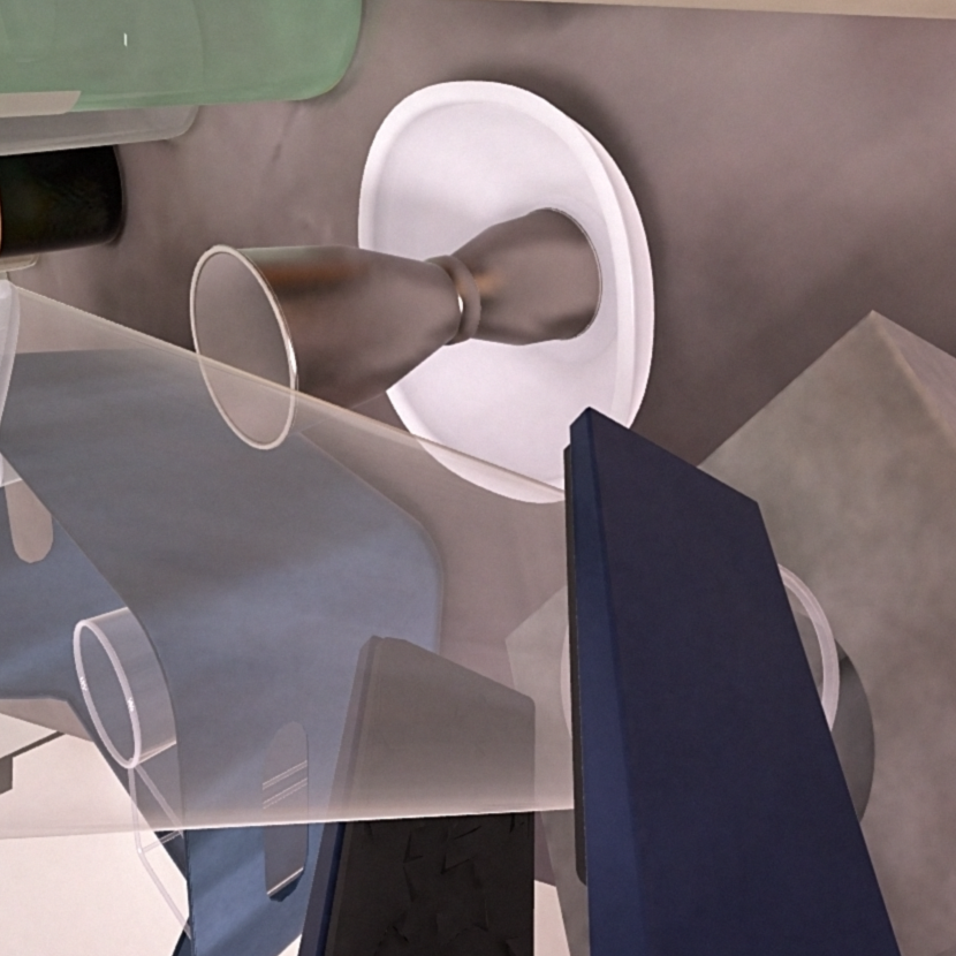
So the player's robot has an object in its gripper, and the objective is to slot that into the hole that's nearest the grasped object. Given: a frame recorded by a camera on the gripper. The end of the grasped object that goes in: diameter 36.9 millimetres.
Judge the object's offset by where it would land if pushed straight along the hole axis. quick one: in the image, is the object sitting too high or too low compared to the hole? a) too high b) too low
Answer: a

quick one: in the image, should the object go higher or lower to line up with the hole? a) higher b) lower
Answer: b

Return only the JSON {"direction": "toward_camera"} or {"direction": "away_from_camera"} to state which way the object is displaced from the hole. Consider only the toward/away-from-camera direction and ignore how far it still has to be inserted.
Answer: {"direction": "toward_camera"}

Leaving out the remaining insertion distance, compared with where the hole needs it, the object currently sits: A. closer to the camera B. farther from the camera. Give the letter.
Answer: A
